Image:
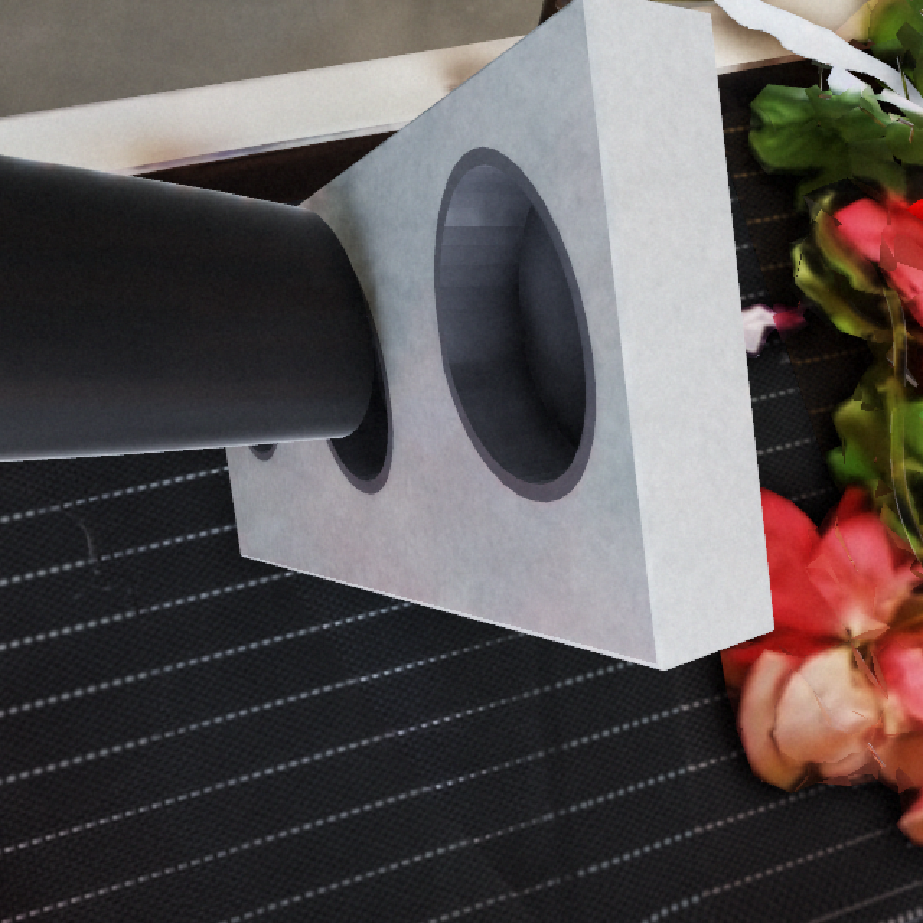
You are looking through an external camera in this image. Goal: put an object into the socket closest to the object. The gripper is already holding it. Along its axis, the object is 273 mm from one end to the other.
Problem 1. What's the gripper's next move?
Swing the object's tail end 5° down in the image and 11° away from the camera, pivoting on its leading end. Move the object 8.4 mm down in the image and 2.2 mm away from the camera. Then guide it straight in.
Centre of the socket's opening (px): (344, 366)
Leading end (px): (321, 324)
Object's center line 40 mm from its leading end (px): (105, 314)
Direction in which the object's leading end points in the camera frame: [0.73, -0.07, 0.68]
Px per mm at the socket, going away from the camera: 2.1
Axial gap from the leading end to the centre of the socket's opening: 4.8 mm
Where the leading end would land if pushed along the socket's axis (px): (344, 322)
